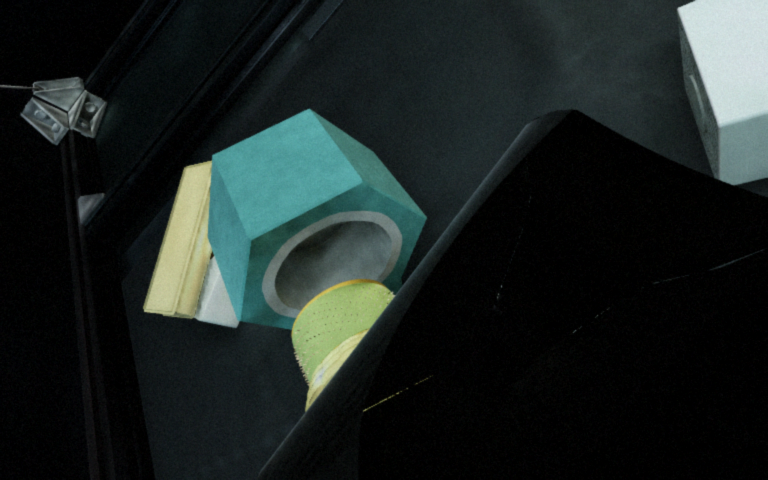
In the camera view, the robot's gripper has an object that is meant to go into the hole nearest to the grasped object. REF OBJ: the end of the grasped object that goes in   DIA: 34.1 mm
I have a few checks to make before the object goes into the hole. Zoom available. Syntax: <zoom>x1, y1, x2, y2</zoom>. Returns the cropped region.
<zoom>110, 140, 450, 480</zoom>
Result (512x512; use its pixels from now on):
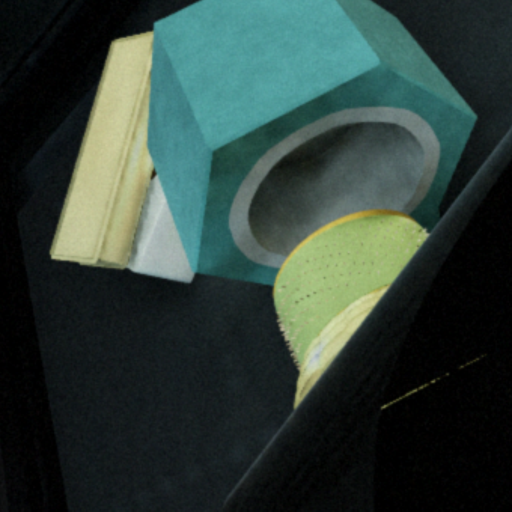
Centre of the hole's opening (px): (340, 193)
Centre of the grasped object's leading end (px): (350, 268)
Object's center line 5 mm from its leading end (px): (364, 293)
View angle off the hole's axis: 53°
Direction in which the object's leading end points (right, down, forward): [-0.44, -0.61, 0.66]
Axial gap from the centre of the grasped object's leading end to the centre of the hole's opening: 21.7 mm
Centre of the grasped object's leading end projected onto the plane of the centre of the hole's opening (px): (298, 171)

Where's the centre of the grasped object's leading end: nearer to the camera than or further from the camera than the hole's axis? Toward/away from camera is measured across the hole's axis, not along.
Nearer

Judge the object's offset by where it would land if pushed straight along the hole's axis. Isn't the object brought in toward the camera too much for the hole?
Yes

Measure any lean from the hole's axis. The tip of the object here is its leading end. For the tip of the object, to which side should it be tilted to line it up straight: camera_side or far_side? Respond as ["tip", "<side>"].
["tip", "camera_side"]

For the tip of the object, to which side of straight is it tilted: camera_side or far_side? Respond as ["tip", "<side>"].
["tip", "far_side"]

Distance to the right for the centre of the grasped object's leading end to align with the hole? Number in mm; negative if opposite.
4.6
